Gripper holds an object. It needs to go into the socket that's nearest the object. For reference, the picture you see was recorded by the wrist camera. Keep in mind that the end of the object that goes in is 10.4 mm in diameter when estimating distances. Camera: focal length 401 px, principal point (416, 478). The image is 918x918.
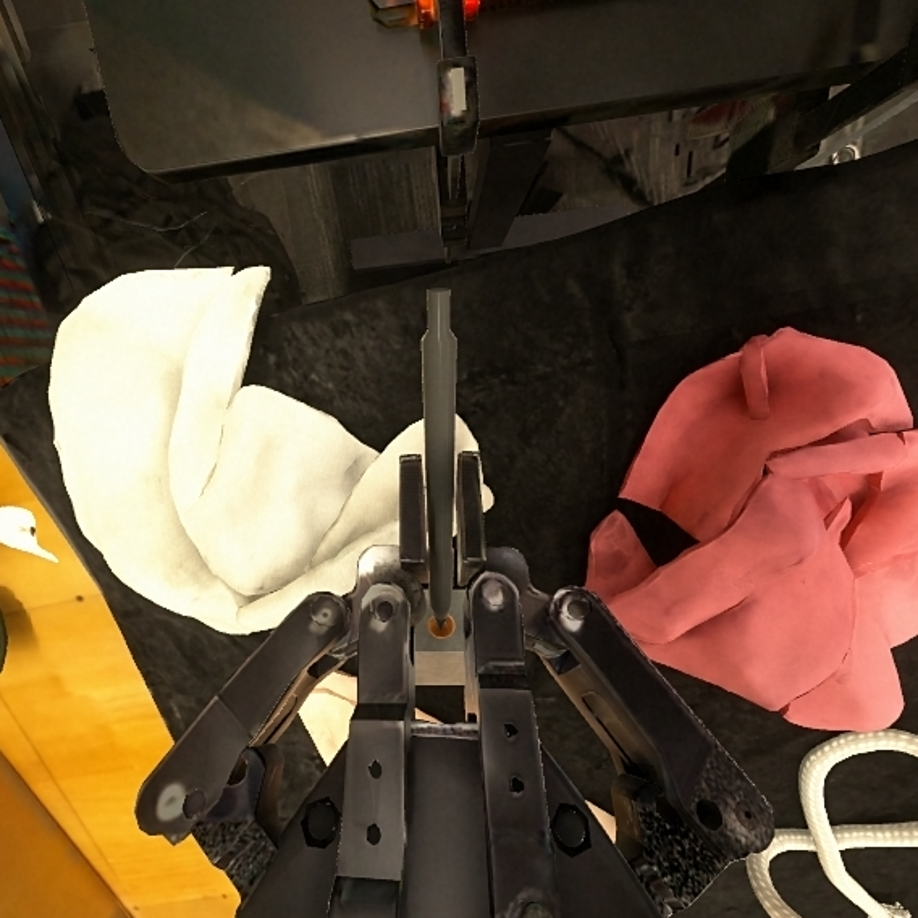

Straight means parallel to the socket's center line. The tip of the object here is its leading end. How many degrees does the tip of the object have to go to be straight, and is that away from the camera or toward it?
8°, away from the camera

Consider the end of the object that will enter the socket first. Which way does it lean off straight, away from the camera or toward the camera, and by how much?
Toward the camera, 8°

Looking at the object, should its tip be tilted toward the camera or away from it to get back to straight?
away

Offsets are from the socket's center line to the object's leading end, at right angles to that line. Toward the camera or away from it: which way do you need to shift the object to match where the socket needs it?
Away
